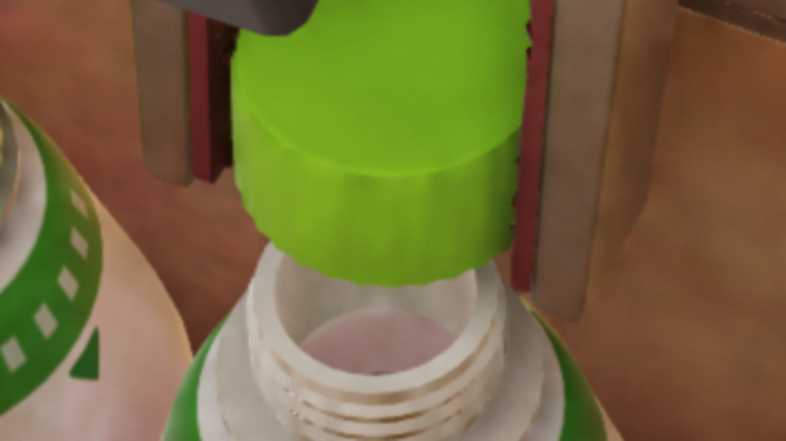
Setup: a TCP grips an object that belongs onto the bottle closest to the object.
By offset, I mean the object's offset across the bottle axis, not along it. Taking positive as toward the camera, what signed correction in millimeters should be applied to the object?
+5.2 mm

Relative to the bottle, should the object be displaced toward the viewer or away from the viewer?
Toward the viewer

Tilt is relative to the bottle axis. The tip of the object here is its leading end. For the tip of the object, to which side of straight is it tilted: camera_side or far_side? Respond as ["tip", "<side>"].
["tip", "camera_side"]

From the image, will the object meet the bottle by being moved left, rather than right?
Yes

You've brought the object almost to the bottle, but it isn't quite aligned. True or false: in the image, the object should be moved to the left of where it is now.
True

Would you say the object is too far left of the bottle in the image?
No
